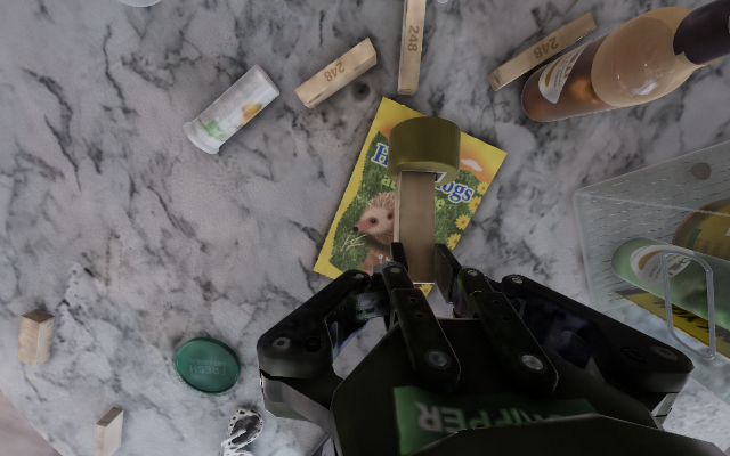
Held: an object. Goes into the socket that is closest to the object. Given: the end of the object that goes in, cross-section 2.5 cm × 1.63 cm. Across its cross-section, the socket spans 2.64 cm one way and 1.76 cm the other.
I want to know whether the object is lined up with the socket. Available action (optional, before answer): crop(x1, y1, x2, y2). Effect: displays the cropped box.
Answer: crop(300, 120, 490, 310)
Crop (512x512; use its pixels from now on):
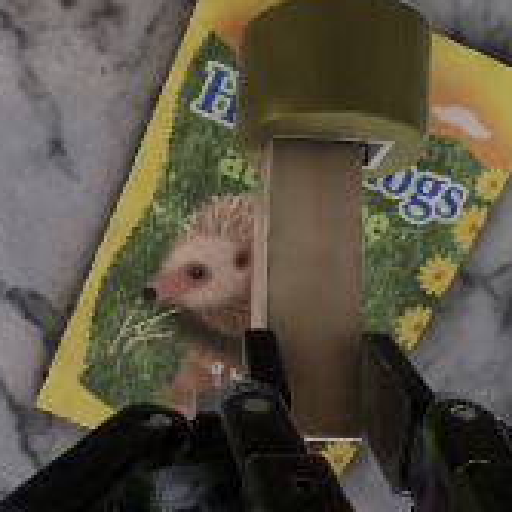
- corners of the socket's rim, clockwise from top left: (283, 136), (384, 143), (367, 166), (275, 159)
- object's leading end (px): (308, 152)
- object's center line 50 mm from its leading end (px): (310, 334)
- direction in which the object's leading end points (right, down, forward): [0.04, -0.97, 0.23]

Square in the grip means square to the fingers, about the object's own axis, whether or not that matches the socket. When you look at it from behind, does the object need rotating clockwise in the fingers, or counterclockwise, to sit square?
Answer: counterclockwise

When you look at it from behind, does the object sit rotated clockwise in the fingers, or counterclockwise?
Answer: clockwise

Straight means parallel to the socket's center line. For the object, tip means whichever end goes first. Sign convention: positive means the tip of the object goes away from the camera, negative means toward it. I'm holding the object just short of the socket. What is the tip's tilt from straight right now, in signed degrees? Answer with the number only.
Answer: 4

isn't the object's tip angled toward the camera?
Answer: no

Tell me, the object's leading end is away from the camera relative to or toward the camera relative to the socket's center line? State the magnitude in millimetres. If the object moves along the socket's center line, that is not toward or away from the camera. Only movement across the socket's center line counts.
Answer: Unclear from this view: somewhere between 9.0 mm toward and 1.0 mm away. A closer look or another angle would help.

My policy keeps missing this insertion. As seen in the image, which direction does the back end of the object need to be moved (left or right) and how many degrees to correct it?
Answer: Left, 4 degrees

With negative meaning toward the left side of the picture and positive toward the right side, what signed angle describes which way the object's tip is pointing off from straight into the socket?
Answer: -4°
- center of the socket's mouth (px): (327, 151)
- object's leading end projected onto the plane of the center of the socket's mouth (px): (308, 147)
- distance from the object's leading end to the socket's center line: 5.6 mm
